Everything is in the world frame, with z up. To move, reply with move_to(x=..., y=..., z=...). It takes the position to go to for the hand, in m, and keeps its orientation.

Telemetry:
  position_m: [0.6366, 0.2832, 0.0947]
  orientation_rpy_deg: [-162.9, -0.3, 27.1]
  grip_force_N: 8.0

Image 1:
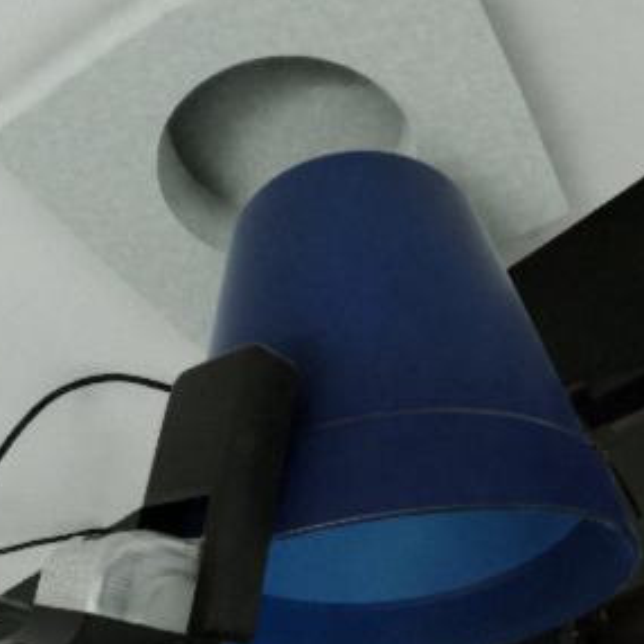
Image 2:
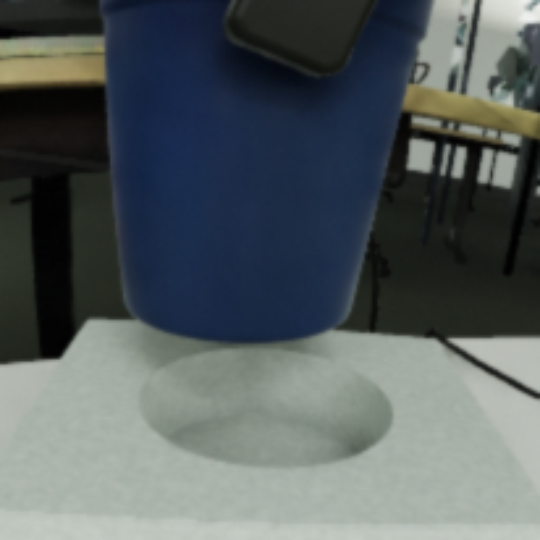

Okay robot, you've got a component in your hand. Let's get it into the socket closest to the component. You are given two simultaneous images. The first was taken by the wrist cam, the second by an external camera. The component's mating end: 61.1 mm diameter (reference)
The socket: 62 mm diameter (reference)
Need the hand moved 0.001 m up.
move_to(x=0.6366, y=0.2832, z=0.0957)
